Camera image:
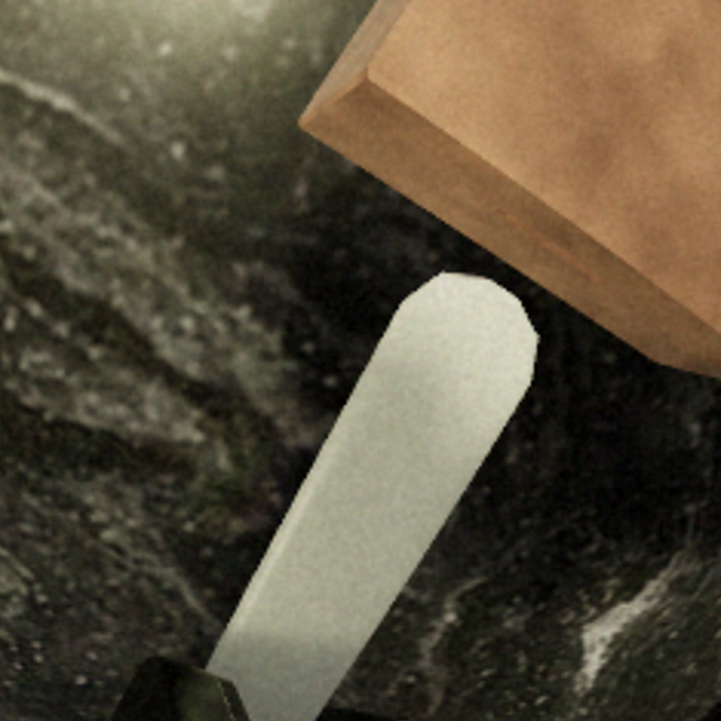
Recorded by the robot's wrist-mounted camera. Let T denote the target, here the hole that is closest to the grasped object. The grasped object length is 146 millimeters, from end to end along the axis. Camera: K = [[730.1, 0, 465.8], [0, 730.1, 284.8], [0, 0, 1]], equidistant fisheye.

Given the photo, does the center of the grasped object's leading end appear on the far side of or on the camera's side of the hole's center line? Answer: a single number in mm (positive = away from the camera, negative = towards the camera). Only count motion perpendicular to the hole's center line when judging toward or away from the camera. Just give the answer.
-6
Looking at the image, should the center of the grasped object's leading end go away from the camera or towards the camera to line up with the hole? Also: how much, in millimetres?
away, 6 mm
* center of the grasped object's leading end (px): (499, 287)
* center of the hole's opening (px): (559, 251)
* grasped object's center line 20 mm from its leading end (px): (377, 510)
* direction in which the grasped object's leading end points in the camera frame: [0.48, -0.87, 0.14]
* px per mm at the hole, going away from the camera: 2.7
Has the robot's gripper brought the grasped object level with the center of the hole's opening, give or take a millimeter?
no
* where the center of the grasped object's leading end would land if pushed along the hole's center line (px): (536, 219)
